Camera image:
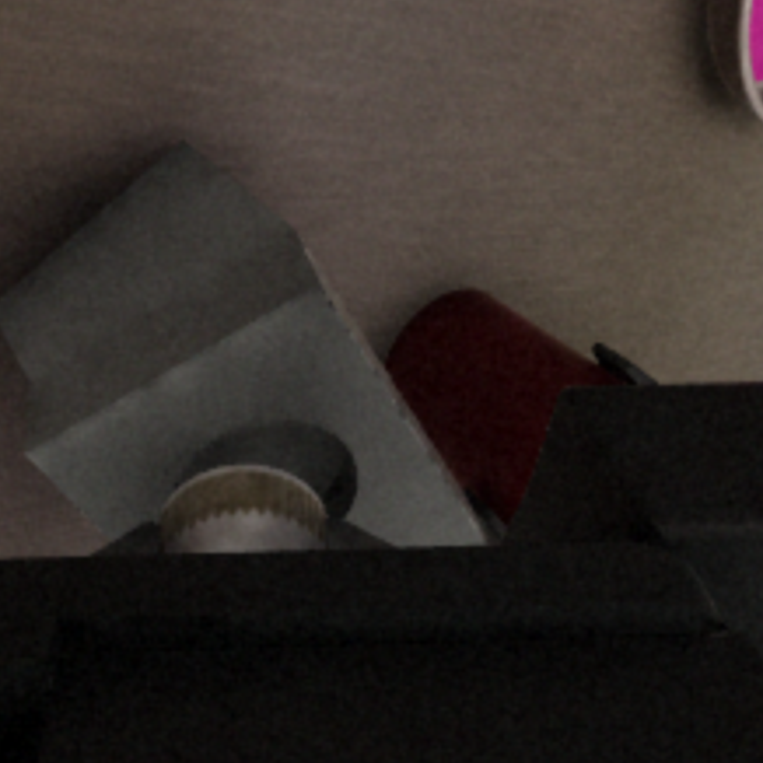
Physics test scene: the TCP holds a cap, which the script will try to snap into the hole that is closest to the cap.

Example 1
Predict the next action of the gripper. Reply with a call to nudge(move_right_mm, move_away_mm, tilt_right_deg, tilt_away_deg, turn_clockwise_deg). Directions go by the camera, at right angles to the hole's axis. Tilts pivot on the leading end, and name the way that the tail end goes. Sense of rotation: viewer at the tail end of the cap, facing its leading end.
nudge(5.7, 3.5, 8, 2, 0)
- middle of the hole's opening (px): [266, 495]
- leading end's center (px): [242, 529]
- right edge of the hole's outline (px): [357, 471]
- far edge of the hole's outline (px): [280, 560]
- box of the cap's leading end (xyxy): [157, 463, 327, 590]
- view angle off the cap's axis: 47 deg
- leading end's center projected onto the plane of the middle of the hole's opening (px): [234, 489]
